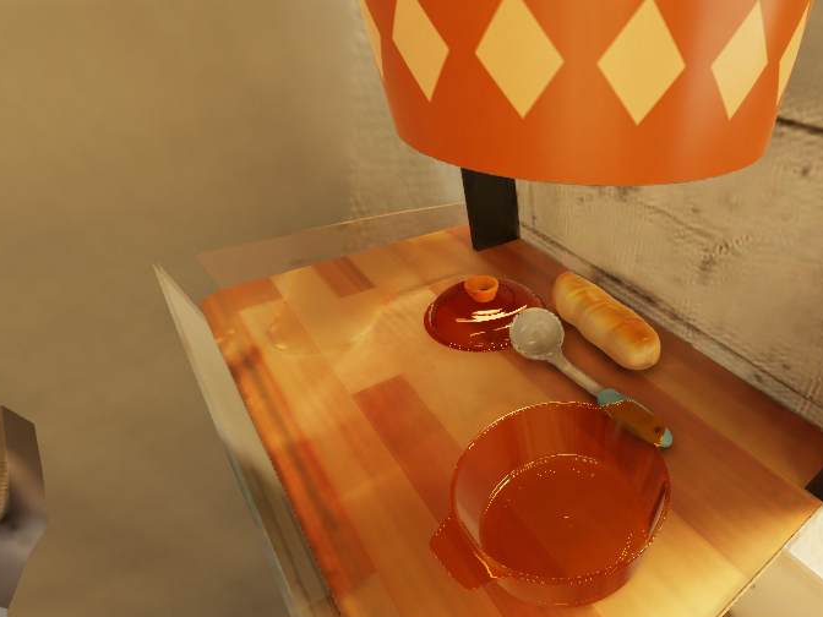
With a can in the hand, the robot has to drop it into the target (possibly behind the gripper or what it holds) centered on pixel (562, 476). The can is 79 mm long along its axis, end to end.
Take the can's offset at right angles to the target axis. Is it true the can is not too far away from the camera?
No
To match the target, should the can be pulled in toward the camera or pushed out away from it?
Pulled in
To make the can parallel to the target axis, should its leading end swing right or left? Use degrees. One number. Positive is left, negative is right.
0
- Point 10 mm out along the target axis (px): (561, 461)
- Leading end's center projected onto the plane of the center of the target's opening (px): (581, 461)
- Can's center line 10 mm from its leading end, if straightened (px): (585, 42)
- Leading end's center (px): (585, 124)
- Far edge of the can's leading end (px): (579, 90)
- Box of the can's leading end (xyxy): [395, 89, 765, 187]
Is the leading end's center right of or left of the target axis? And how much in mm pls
Right, 7.6 mm
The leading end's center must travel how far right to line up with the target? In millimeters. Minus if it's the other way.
-7.6
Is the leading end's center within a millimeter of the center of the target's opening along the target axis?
No
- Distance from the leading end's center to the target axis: 10.6 mm
